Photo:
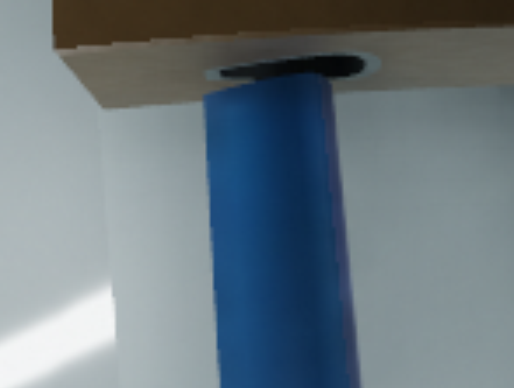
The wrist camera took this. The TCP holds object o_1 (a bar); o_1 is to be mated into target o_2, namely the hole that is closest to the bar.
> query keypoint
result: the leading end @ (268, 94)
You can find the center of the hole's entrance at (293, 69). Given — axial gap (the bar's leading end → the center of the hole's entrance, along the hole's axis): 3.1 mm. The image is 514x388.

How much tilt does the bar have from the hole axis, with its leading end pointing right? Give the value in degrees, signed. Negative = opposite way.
-1

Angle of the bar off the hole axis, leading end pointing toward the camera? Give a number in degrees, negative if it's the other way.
-15

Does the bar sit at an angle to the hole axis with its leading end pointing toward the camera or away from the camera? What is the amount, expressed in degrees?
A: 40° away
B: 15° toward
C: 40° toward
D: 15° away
D

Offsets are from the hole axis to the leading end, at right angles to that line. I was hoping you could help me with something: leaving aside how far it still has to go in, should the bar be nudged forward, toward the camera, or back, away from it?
back

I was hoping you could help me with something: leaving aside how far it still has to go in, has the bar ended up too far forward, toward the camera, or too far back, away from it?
forward

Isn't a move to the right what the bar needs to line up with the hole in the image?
Yes

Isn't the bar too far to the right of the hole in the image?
No
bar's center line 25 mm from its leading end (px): (286, 328)
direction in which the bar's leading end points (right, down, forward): [-0.08, -0.96, 0.27]
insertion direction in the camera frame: [-0.06, -1.00, 0.00]
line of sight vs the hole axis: 75°
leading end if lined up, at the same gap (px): (295, 98)
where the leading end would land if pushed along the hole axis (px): (266, 65)
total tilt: 15°
